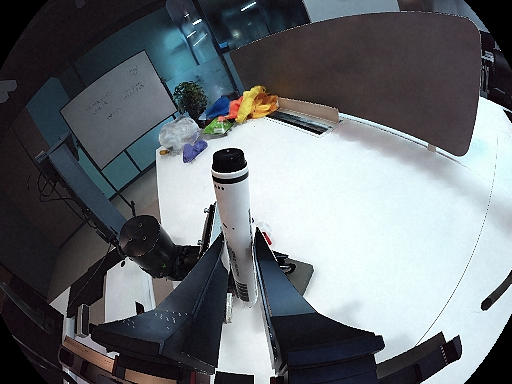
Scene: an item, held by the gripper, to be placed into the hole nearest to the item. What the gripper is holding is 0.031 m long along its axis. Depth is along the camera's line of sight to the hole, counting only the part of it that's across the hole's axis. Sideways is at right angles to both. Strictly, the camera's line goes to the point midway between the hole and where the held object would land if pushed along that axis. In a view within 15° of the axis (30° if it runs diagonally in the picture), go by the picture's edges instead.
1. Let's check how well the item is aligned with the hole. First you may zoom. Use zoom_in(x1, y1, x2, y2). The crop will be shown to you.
zoom_in(250, 220, 350, 320)
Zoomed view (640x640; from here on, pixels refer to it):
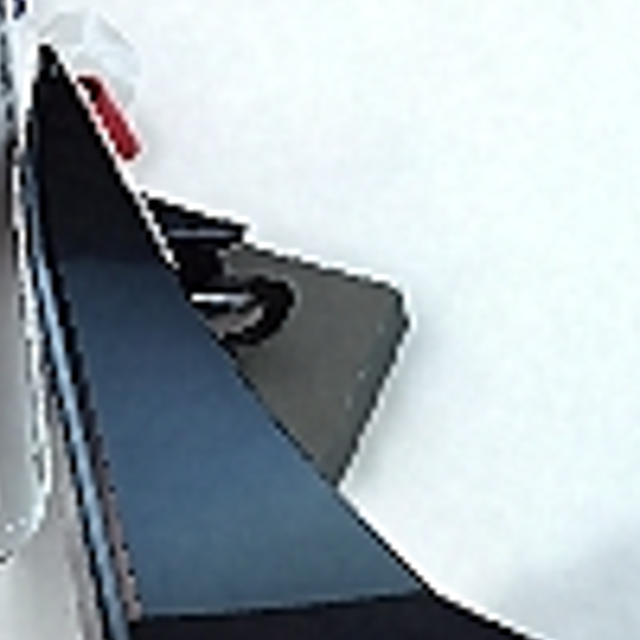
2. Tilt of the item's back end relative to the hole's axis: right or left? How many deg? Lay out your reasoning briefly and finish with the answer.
Bottom at (224, 318)
30 mm back along its center line: (193, 268)
If it were straight, that would be at (193, 268)
The difference has a component of 0.8 px left
At about 4.49 px/mm, that's 0.8 / 4.49 = 0.2 mm
Its back end leans asin(0.2 / 30) = 0° that way
=> 0 degrees
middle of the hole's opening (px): (255, 309)
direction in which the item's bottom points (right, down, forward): [0.35, 0.69, 0.63]
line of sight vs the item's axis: 26 degrees
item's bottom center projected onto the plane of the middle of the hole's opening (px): (230, 328)
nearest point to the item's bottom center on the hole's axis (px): (249, 298)
